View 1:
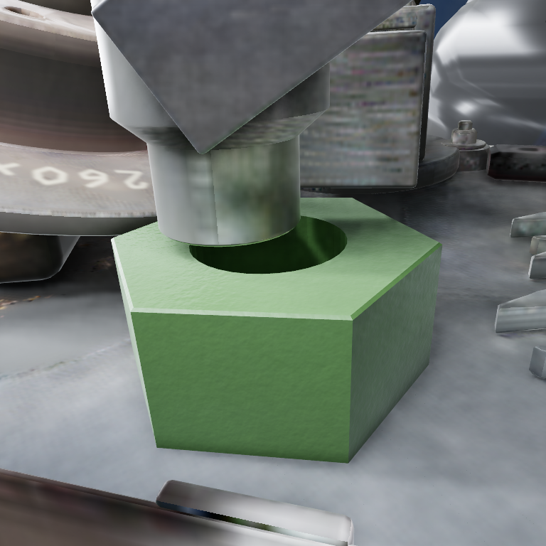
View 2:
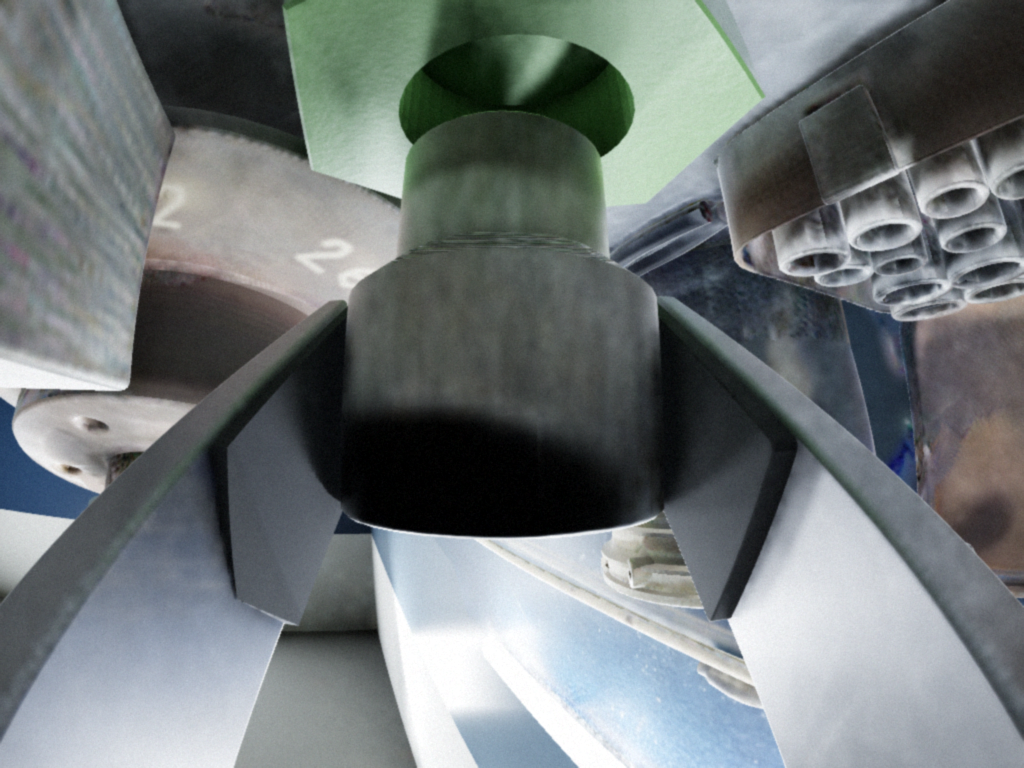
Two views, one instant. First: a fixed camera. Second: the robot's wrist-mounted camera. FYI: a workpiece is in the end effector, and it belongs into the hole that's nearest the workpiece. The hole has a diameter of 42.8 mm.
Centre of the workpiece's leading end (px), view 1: [230, 222]
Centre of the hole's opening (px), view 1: [268, 239]
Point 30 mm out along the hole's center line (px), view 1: [262, 127]
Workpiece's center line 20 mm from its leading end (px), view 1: [224, 147]
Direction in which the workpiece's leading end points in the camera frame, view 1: [0.04, 0.91, 0.41]
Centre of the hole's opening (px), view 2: [517, 119]
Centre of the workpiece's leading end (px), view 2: [503, 169]
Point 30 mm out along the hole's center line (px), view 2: [521, 267]
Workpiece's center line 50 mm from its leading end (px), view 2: [502, 428]
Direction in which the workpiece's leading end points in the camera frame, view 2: [0.00, -0.99, 0.14]
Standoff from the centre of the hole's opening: 4.9 mm
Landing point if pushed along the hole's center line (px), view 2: [503, 149]
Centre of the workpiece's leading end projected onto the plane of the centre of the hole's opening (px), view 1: [231, 239]
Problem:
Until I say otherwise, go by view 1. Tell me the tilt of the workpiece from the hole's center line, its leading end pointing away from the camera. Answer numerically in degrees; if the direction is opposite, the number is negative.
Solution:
-1
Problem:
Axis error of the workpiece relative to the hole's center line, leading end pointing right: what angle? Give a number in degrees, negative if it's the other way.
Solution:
0
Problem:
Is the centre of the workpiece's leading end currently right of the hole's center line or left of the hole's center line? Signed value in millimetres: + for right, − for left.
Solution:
-9.9
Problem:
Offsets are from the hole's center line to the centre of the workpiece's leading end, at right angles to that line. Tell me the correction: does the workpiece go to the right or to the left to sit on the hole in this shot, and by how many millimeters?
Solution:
To the right, 9.9 millimeters
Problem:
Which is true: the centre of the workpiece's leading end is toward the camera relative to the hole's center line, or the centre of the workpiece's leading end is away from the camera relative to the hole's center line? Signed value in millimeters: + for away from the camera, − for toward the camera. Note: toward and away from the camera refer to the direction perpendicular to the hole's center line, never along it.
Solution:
2.3
